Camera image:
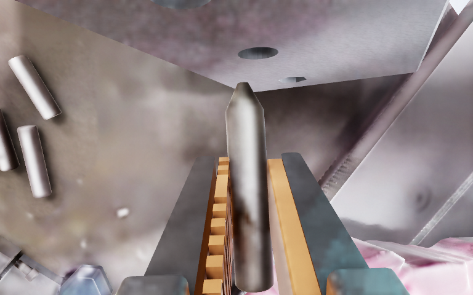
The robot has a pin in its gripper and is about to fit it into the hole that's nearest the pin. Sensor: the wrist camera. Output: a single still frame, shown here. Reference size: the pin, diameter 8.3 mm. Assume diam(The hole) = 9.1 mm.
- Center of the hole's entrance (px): [257, 53]
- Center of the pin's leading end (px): [242, 83]
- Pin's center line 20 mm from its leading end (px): [248, 174]
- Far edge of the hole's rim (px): [257, 59]
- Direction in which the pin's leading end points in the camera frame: [-0.06, -1.00, 0.03]
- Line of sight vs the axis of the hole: 73°
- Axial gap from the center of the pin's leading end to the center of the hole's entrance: 7.0 mm
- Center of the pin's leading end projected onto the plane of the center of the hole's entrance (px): [241, 51]
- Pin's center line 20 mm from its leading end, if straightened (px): [247, 174]
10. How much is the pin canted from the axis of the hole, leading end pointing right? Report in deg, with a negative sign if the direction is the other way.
-1
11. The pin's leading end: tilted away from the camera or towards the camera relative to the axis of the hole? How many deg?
1° away
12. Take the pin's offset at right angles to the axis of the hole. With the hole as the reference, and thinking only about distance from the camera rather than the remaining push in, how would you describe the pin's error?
Closer to the camera than the target
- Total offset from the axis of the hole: 4.3 mm
